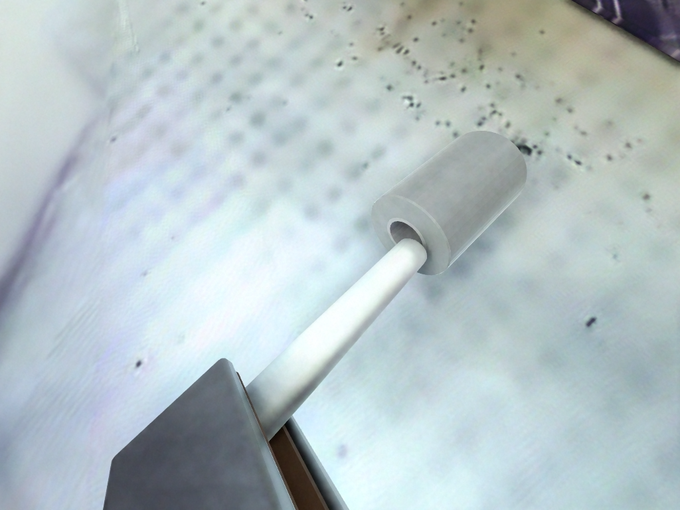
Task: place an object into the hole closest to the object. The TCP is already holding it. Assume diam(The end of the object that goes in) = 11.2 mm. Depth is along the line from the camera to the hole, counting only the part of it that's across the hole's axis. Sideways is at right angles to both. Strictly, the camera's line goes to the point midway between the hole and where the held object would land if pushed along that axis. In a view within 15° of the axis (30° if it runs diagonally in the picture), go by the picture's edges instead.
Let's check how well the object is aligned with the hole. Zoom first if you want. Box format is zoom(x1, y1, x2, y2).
zoom(340, 180, 500, 340)
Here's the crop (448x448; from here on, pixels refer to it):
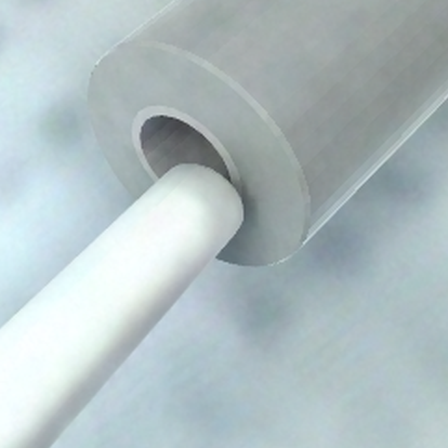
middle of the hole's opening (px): [183, 163]
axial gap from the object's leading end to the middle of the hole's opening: 1.4 mm
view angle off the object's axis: 58.1°
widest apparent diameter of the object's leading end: 89 px
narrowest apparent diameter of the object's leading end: 47 px
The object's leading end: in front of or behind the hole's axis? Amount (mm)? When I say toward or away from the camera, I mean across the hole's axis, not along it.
2.2 mm in front
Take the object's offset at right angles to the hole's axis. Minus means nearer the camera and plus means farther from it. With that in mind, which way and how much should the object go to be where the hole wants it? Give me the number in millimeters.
+2.2 mm
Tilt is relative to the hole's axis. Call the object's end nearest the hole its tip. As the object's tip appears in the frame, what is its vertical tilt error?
Tip tilted up
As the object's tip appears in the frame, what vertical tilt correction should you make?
Tip tilted down
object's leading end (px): [210, 191]
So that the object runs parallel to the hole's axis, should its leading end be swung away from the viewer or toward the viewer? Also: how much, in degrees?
0.2° toward
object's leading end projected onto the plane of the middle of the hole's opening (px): [218, 184]
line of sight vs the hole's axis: 58.0°
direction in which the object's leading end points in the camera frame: [0.70, -0.64, 0.32]
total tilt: 3.4°
